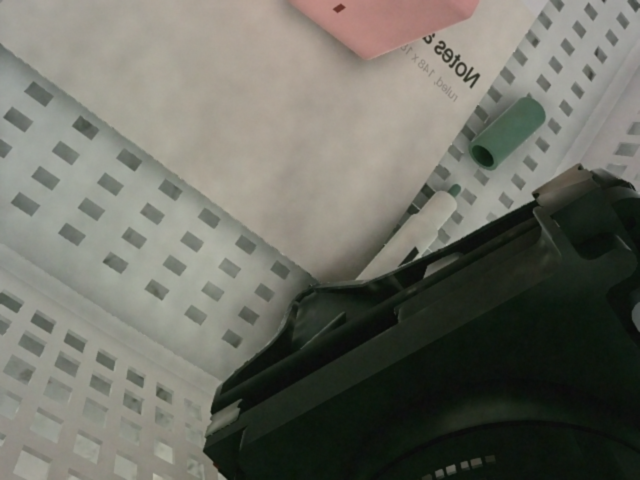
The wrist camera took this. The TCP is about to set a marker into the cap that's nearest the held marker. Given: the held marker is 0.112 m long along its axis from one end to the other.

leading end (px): x=458, y=186
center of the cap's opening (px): x=482, y=156
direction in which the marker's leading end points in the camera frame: [0.64, -0.68, 0.37]
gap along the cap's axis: 11.9 mm
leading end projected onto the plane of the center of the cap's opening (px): x=478, y=167
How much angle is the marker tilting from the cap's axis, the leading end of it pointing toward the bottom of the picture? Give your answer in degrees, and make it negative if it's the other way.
-5
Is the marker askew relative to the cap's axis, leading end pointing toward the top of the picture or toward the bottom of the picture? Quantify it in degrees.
5° up
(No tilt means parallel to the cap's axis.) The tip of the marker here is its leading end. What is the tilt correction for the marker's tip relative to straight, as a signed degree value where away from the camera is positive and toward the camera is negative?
-6°
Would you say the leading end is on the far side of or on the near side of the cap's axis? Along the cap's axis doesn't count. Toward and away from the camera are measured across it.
far side
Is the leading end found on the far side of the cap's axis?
yes
